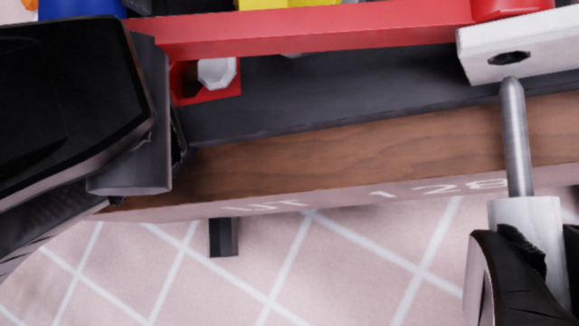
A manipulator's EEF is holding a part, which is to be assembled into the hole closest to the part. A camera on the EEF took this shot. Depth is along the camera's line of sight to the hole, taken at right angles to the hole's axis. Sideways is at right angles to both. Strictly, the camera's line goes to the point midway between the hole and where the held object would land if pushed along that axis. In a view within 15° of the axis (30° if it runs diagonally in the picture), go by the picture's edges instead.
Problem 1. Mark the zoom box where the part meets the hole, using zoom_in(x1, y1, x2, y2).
zoom_in(349, 10, 579, 240)
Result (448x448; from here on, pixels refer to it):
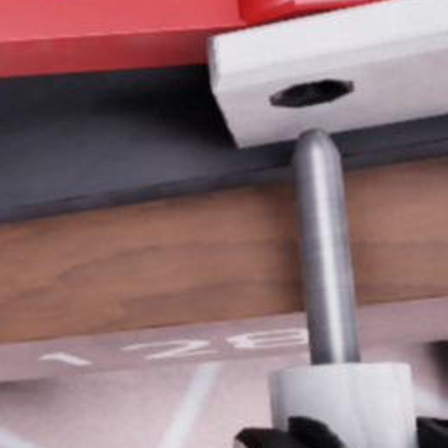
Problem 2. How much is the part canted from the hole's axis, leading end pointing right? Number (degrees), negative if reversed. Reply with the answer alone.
1
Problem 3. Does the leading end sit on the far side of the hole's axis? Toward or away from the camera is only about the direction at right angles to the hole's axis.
yes
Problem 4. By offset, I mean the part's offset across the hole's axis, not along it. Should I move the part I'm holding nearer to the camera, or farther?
I should move it nearer.
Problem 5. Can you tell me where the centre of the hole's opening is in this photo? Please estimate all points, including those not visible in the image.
[310, 93]
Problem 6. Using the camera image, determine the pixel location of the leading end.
[312, 131]
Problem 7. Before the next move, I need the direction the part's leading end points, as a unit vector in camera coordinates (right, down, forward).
[-0.04, -0.99, 0.15]
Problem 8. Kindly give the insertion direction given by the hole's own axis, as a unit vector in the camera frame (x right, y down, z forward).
[-0.06, -0.99, 0.16]
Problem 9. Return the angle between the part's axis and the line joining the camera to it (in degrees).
75°
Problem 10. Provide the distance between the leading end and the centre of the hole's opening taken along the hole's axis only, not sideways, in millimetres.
1 mm
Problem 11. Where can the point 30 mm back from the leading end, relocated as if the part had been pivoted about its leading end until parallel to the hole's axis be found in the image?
[347, 403]
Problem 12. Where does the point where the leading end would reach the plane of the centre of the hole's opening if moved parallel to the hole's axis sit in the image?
[311, 120]
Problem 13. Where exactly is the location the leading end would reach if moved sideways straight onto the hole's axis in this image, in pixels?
[312, 104]
